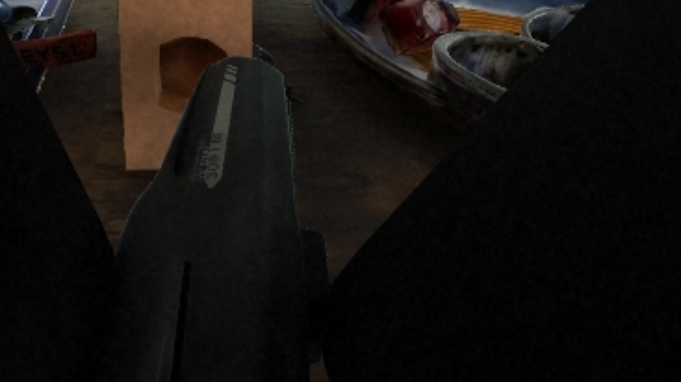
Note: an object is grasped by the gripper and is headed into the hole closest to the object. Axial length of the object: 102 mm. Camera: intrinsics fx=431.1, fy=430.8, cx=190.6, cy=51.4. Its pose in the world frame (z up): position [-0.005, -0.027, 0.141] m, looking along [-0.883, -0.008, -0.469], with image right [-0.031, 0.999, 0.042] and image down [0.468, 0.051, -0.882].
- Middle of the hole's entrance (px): [189, 76]
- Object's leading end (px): [240, 90]
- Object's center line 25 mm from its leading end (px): [235, 139]
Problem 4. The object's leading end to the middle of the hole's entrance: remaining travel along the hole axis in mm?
Unclear when looking along the axis: probably 22 to 39 mm. A side view would help.
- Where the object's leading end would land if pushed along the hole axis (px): [234, 74]
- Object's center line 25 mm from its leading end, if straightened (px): [250, 114]
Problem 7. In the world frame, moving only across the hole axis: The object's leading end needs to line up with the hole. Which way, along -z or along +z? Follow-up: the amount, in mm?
1.6 mm -z
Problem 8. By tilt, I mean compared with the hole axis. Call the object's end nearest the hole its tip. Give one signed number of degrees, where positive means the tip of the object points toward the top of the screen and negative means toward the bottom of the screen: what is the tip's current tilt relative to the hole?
18
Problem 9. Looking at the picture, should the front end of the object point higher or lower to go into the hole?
lower
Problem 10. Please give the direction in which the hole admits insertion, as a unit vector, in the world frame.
[-0.95, 0.00, -0.31]
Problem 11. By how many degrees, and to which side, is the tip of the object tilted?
9° to the right
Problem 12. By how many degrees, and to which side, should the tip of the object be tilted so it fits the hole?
9° to the left
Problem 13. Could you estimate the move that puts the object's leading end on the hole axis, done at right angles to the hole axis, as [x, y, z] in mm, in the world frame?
[0.5, -17.2, -1.6]
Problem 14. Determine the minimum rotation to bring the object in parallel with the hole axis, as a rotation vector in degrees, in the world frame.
[-2, -18, 7]
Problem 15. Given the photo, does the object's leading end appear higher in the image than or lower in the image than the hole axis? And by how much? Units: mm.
0.8 mm higher
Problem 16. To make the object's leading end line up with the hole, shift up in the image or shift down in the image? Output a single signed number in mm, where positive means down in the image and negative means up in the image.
0.8
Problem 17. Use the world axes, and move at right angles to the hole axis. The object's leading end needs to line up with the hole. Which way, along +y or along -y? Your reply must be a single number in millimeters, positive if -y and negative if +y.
17.2
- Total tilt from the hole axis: 20 degrees
